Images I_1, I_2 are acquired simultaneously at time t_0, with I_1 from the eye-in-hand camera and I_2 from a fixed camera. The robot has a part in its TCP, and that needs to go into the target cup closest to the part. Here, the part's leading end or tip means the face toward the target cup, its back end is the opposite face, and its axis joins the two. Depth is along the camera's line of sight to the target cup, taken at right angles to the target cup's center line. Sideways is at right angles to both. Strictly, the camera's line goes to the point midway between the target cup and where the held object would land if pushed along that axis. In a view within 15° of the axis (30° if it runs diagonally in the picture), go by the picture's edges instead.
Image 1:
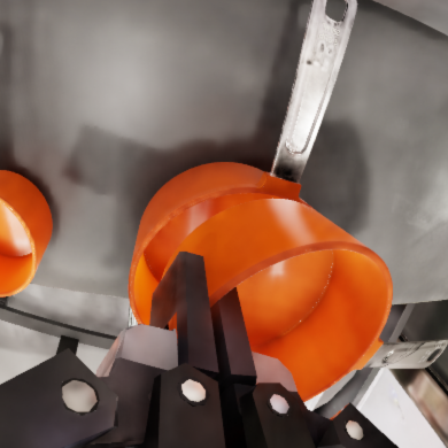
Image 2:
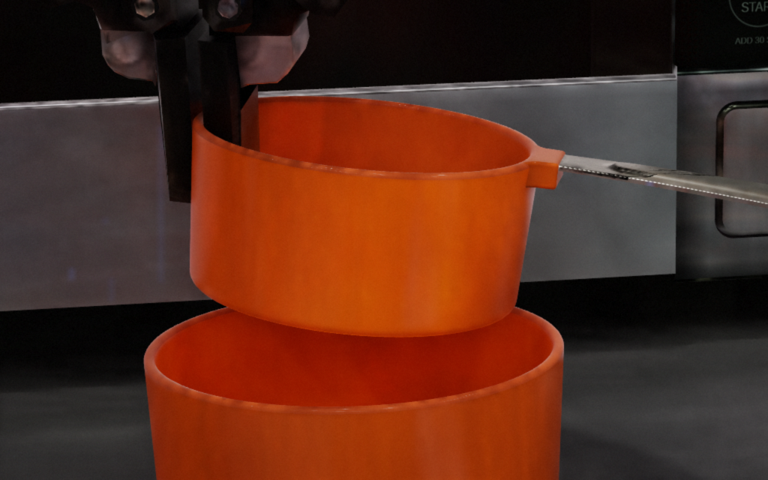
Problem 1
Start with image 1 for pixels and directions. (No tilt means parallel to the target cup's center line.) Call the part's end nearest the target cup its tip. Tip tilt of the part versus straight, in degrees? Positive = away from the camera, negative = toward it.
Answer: -5°

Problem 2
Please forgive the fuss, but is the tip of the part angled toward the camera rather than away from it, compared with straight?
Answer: Yes

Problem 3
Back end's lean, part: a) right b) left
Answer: a

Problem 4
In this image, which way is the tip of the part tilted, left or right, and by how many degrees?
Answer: Left, 5 degrees

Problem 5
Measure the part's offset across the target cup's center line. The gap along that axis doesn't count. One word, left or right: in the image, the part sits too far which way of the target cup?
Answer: right

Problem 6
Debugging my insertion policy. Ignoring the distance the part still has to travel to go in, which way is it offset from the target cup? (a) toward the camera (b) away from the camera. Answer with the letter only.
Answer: a

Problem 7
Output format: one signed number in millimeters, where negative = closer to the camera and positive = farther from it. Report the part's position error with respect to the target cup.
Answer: -7.8

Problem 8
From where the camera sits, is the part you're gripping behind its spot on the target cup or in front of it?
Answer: In front
